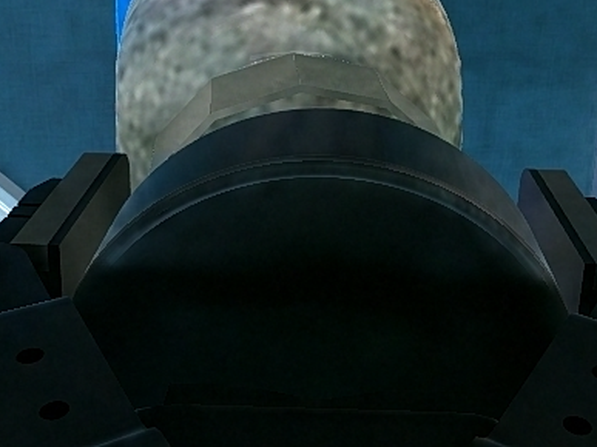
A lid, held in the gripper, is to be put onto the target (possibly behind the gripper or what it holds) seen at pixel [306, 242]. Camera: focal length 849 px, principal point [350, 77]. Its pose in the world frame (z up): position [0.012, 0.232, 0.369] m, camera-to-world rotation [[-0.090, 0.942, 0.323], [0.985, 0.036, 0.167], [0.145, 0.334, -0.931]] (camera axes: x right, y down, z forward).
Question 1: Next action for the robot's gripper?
Swing the lid's tail end 7 deg to the right and 4 deg away from the viewer, pivoting on its leading end. Shift the lid 3 mm away from the viewer. Then slide it straight on.
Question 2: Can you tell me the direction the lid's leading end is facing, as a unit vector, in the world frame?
[0.04, 0.13, -0.99]
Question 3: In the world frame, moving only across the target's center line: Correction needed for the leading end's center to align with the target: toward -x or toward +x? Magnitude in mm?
+x, 3 mm
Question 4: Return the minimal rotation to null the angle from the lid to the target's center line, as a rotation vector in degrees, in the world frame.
[-8, 2, 0]
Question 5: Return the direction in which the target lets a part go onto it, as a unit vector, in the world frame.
[0.00, 0.00, -1.00]
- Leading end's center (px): [321, 317]
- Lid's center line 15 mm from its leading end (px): [319, 382]
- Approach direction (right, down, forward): [-0.15, -0.33, 0.93]
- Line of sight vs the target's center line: 31 deg
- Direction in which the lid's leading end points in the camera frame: [-0.02, -0.29, 0.96]
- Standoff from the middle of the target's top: 25 mm
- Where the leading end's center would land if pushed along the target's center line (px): [304, 230]
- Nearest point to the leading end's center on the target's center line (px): [323, 332]
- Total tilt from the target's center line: 8 deg
